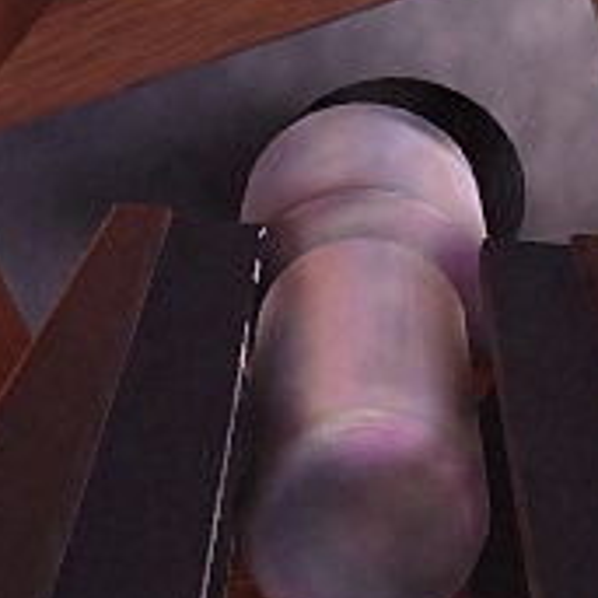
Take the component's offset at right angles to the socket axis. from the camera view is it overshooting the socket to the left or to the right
to the left

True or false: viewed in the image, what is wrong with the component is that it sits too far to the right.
False

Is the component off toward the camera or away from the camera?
away from the camera

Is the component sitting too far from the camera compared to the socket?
Yes

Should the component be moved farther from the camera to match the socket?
No
